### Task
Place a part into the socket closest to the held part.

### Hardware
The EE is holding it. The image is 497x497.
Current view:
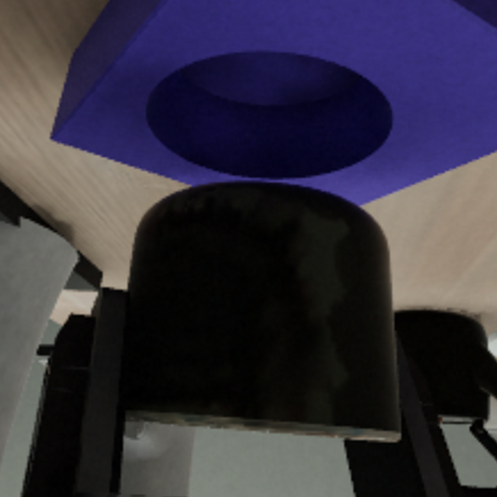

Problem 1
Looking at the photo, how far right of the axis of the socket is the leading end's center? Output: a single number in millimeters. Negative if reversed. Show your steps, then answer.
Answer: Leading end at (261, 219), socket at (267, 127)
Gap along the axis ≈ 23.2 mm
Pushed straight in, it lands at (264, 135)
Its miss has a component of 2.4 px left
Scale that way ≈ 3.91 px/mm
Offset = 2.4 / 3.91 = 0.6 mm
Answer: -0.6
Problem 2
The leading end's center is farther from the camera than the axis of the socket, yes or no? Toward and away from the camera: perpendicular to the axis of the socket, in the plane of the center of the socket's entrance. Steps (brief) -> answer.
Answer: Leading end at (261, 219), socket at (267, 127)
Gap along the axis ≈ 23.2 mm
Pushed straight in, it lands at (264, 135)
Its miss has a component of 8.5 px farther from the camera
Scale that way ≈ 1.97 px/mm
Offset = 8.5 / 1.97 = 4.3 mm
Answer: yes
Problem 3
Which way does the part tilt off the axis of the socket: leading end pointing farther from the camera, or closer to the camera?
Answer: closer
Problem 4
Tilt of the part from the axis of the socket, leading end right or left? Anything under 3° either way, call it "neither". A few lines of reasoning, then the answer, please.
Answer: Leading end at (261, 219)
30 mm back along its center line: (255, 355)
If it were straight, that would be at (256, 354)
The difference has a component of 0.1 px left
At about 4.76 px/mm, that's 0.1 / 4.76 = 0.0 mm
Its back end leans asin(0.0 / 30) = 0° that way
Answer: neither
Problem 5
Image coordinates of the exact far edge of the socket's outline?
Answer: (264, 179)
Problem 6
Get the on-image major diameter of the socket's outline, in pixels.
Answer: 247
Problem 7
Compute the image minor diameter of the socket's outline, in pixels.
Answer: 127
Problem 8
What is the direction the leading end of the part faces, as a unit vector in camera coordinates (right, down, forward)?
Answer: [0.07, -0.87, 0.48]
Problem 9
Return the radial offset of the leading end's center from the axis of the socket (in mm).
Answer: 4.4
